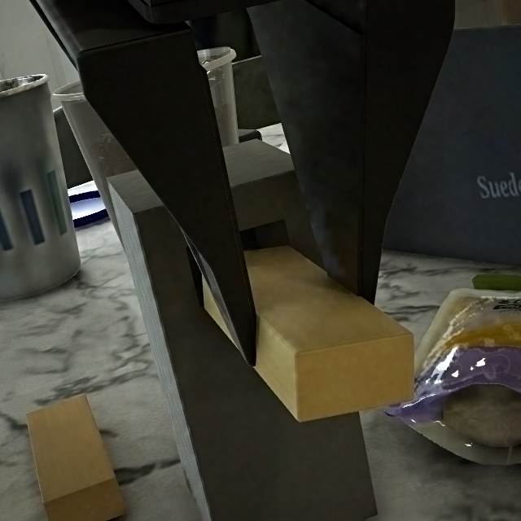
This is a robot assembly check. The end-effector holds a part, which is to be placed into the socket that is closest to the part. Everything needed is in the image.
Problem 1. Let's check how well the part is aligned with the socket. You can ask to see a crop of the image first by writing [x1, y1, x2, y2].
[170, 170, 440, 440]
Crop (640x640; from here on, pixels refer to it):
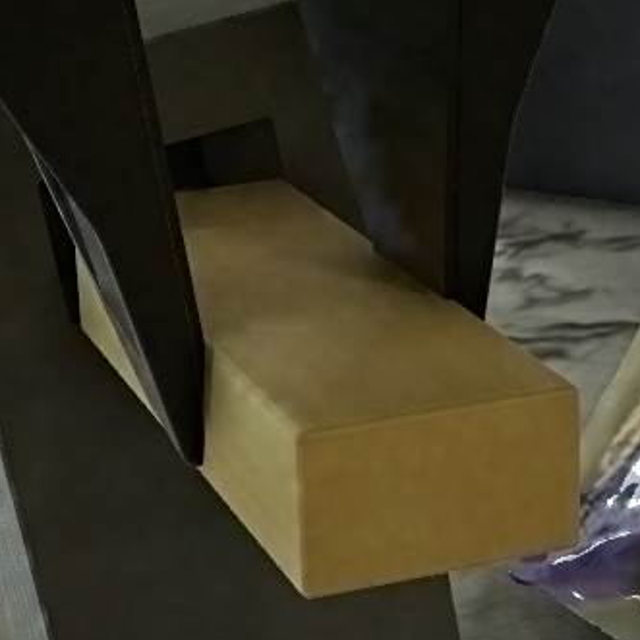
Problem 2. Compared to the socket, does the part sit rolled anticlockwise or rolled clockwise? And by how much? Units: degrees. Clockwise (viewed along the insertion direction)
clockwise, 9°
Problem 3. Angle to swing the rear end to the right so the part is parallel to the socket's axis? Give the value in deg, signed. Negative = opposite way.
-1
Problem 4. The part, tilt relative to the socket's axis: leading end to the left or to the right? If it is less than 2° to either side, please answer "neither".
neither
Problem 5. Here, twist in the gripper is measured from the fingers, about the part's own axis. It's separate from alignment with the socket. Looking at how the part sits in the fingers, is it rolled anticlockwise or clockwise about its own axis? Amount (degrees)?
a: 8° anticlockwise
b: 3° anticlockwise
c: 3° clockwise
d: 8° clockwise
d
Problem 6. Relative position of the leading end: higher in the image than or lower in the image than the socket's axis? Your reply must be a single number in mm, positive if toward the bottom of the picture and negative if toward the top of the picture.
+3.0
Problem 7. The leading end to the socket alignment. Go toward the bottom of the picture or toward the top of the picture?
up
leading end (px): (182, 252)
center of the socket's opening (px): (171, 221)
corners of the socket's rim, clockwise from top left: (36, 181), (272, 115), (300, 259), (71, 327)
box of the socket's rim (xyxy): [36, 115, 300, 327]
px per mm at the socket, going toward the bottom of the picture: 8.4
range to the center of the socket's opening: 24.6 cm
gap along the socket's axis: 2.7 mm
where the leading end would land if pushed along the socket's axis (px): (175, 246)
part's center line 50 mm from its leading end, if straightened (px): (329, 400)
